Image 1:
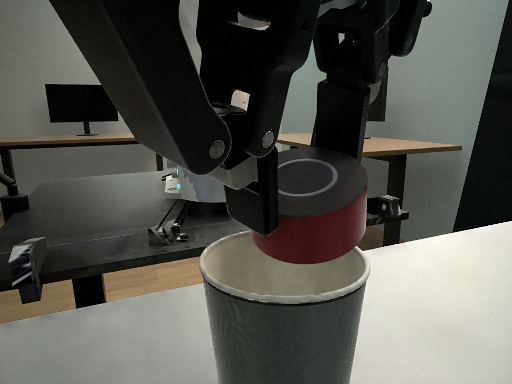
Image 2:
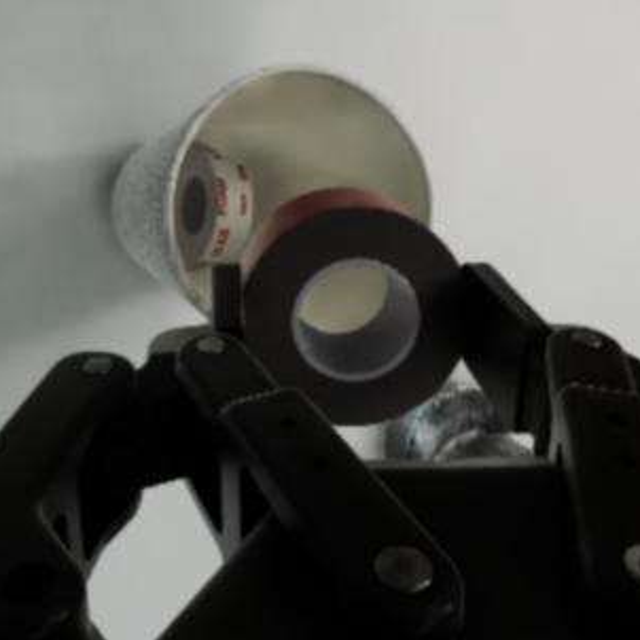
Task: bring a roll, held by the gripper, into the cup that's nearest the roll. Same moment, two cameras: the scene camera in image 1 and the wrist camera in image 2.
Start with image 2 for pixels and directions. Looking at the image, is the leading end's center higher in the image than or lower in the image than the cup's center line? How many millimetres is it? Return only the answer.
19.3 mm lower
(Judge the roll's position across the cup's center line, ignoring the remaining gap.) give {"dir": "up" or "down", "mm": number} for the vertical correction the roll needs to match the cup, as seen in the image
{"dir": "up", "mm": 19.3}
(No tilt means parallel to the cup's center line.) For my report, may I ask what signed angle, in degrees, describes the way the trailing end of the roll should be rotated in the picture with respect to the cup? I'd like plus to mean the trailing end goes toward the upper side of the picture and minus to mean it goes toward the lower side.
+13°
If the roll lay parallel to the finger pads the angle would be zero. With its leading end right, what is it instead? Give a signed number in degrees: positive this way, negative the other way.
0
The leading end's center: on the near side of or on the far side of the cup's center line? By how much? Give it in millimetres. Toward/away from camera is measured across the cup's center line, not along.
1.1 mm to the near side
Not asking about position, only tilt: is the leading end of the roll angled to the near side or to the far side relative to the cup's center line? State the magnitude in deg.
18° to the far side
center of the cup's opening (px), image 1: (283, 256)
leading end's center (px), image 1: (306, 222)
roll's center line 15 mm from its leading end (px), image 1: (304, 196)
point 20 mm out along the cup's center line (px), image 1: (283, 220)
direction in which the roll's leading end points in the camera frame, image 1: [0.15, 0.81, 0.56]
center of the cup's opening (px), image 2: (309, 212)
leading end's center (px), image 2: (338, 287)
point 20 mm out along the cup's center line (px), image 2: (343, 214)
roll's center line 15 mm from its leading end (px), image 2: (348, 306)
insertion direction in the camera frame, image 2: [-0.36, -0.01, 0.93]
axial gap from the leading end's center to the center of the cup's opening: 24.2 mm
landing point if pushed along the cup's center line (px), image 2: (297, 277)
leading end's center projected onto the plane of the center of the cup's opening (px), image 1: (305, 270)
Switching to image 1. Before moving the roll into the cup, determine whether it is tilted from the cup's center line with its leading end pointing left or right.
right
